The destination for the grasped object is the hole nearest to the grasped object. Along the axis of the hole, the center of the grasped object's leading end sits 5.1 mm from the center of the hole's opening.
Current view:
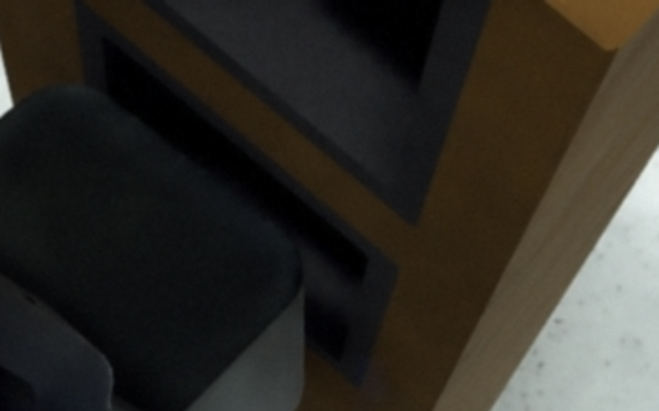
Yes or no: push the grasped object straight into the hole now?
No. Roll the grasped object 5° clockwise, as seen from its back end. Then slide it straight in.
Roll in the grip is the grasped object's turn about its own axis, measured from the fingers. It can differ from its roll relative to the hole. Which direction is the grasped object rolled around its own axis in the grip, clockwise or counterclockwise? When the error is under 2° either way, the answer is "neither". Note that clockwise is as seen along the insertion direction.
neither
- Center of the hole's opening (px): (230, 212)
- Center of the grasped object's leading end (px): (207, 232)
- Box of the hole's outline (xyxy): [101, 32, 370, 363]
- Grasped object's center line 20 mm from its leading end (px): (112, 322)
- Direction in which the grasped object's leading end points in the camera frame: [0.62, -0.70, 0.36]
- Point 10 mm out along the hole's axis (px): (185, 255)
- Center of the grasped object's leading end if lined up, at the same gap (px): (207, 234)
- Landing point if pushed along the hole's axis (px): (230, 210)
